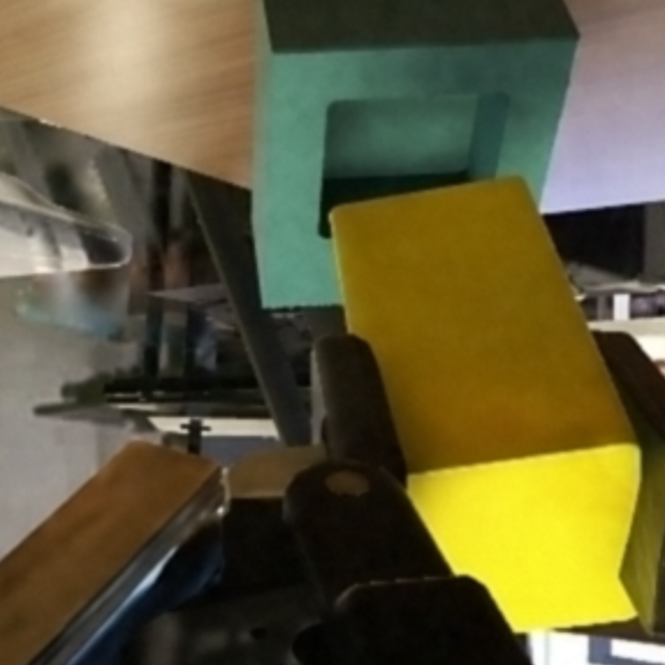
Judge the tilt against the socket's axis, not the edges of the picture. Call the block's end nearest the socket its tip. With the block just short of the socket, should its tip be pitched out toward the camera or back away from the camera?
Out toward the camera
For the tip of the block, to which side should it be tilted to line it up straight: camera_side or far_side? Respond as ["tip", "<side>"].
["tip", "camera_side"]
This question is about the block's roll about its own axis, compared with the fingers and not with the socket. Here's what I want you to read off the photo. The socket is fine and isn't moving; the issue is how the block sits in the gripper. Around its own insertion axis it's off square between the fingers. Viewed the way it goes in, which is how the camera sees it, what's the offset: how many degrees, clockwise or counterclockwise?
11 degrees counterclockwise
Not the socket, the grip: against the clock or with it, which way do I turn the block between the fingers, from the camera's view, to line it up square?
with
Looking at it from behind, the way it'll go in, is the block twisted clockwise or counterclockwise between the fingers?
counterclockwise
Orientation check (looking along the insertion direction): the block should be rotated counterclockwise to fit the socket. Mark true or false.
False
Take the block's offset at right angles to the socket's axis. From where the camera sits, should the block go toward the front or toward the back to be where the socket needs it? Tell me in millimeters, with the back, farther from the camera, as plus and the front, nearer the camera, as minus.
+4.9 mm
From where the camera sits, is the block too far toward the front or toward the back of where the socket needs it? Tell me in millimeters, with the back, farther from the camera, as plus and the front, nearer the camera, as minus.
-4.9 mm
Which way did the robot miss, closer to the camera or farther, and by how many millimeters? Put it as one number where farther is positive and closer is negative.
-4.9 mm
